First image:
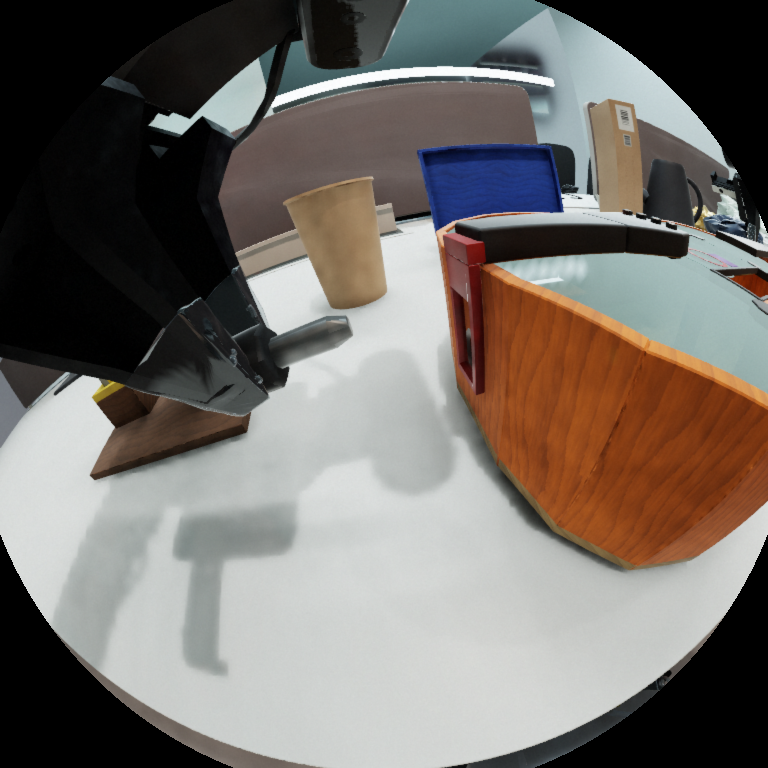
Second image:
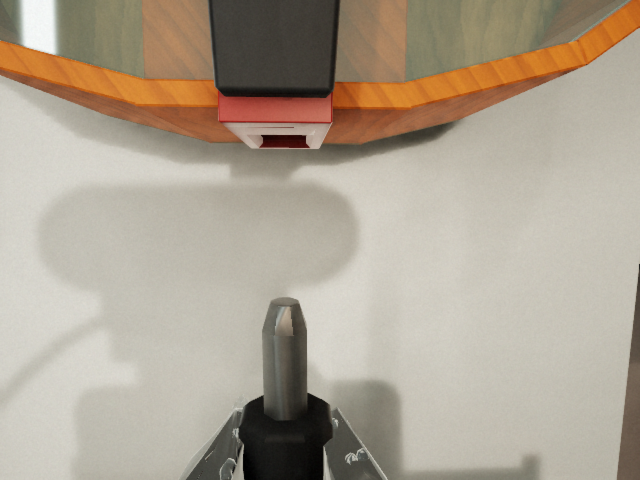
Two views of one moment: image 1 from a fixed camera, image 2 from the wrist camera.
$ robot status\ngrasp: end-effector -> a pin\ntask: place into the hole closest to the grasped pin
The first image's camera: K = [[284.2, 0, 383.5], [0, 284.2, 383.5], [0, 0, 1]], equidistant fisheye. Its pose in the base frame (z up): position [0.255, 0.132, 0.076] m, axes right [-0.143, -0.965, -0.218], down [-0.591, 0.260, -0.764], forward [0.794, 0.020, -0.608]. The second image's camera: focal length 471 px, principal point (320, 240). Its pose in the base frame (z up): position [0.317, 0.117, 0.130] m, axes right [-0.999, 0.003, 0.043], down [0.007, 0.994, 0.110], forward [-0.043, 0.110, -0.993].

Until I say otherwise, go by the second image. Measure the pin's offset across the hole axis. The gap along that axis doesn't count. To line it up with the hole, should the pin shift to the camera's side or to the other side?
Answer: the other side

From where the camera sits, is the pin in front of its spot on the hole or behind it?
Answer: in front

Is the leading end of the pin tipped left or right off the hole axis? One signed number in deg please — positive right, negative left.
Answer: 0

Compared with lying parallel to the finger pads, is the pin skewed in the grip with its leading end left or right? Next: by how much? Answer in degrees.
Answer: 0 degrees

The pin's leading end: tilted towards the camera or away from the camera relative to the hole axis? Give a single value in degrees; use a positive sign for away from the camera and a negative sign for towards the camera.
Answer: -4

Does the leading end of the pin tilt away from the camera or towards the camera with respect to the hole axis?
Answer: towards

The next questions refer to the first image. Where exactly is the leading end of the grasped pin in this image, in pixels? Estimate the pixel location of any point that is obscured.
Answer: (350, 325)

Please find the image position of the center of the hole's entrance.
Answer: (463, 336)

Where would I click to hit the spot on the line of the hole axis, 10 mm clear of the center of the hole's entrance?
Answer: (430, 345)

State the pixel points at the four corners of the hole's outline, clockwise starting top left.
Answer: (452, 290), (467, 303), (472, 380), (460, 362)

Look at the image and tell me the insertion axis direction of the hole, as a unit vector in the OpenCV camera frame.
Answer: [0.96, -0.26, -0.02]

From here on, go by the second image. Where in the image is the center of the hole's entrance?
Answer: (282, 141)

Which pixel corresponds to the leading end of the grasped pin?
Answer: (284, 301)

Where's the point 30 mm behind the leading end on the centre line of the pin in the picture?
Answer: (286, 451)

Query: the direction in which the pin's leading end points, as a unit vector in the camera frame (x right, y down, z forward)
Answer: [0.00, -0.98, -0.18]

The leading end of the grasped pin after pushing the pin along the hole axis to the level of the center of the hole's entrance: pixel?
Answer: (282, 135)

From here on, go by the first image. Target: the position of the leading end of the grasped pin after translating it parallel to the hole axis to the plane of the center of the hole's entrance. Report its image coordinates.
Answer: (460, 297)
